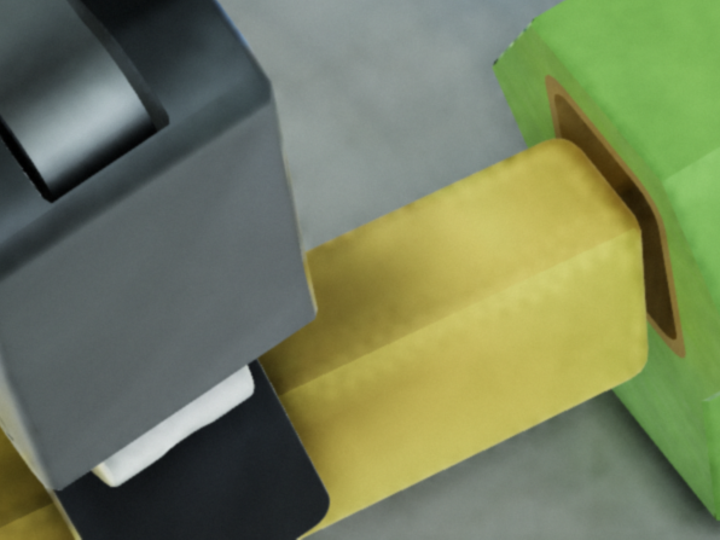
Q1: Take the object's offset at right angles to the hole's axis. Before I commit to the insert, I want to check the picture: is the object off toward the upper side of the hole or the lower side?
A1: It's off toward the lower side in the picture.
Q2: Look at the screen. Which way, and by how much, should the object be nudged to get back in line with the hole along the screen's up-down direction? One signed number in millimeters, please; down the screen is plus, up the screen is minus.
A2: -2.4 mm
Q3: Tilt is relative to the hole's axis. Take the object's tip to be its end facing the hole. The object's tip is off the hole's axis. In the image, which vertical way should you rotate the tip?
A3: Up
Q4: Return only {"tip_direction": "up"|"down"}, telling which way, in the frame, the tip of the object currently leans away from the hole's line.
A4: {"tip_direction": "down"}
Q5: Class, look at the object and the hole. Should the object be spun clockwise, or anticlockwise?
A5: clockwise
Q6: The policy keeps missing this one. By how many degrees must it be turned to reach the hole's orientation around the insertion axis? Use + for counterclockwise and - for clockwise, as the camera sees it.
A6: -5°
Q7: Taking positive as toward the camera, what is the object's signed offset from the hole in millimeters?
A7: -1.9 mm
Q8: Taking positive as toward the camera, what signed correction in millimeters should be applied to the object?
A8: +1.9 mm
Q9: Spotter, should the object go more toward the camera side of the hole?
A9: Yes
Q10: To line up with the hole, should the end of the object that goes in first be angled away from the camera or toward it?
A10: toward
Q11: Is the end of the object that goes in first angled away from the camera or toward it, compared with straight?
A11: away
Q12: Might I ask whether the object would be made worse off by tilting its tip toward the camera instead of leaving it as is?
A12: No
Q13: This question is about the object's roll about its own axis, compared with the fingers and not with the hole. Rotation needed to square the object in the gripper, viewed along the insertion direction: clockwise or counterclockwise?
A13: Counterclockwise
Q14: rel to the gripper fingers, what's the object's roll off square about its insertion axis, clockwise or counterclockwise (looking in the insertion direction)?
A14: clockwise
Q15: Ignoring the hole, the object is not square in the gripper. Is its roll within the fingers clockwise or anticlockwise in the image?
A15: Clockwise
